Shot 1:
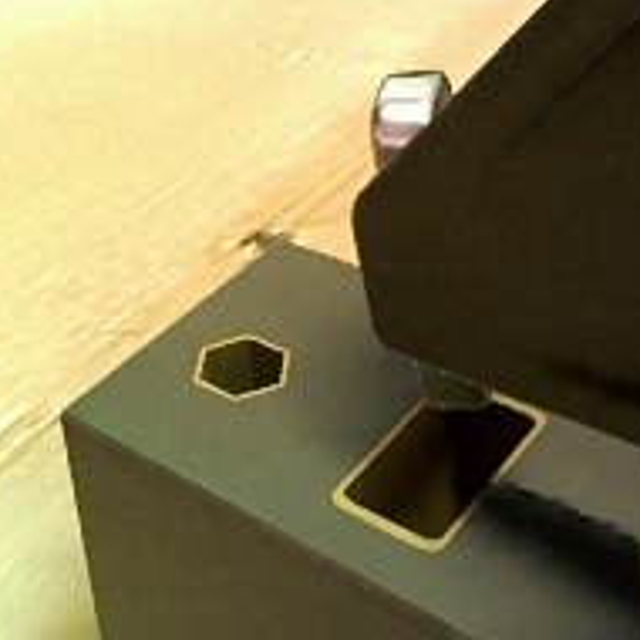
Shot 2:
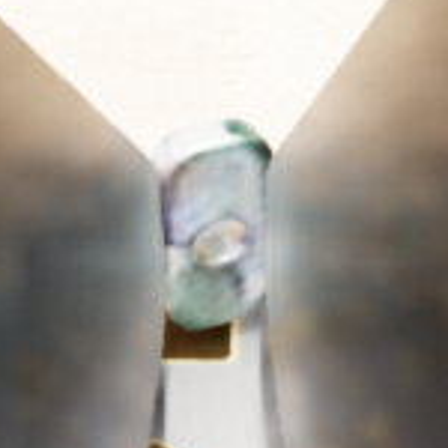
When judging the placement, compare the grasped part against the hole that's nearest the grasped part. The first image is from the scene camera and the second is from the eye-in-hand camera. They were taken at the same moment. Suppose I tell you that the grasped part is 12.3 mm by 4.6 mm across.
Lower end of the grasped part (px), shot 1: (465, 383)
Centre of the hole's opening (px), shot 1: (441, 456)
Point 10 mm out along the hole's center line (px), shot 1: (435, 346)
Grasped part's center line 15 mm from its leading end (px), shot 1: (431, 212)
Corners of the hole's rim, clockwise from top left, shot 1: (446, 381), (541, 419), (436, 545), (338, 495)
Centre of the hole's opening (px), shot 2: (165, 332)
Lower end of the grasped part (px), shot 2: (216, 313)
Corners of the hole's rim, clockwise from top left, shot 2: (104, 304), (232, 305), (230, 360), (96, 357)
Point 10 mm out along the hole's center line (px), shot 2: (157, 279)
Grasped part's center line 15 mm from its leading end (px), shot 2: (213, 214)
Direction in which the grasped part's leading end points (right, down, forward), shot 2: [0.02, 0.86, 0.51]
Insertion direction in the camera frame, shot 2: [0.04, 0.78, 0.63]
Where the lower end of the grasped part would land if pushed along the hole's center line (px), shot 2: (217, 323)
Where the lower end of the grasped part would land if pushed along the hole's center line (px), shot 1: (466, 405)
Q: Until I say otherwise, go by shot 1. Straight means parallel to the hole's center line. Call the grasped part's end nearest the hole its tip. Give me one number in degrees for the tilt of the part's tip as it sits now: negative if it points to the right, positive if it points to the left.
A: -7°
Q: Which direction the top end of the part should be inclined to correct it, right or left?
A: It should be inclined to the right.
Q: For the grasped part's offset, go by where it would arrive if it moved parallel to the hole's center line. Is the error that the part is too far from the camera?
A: Yes
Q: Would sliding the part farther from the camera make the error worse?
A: Yes
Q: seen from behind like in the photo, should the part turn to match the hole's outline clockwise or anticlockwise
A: clockwise
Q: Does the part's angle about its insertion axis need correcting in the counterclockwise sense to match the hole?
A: No.
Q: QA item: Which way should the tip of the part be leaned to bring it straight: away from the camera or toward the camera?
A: The tip should be leaned 5° away from the camera.
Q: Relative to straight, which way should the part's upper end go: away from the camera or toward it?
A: Its upper end should go toward the camera.
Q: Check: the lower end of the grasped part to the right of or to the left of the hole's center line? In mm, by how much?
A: 2.1 mm right
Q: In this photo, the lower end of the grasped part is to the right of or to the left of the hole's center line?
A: Right
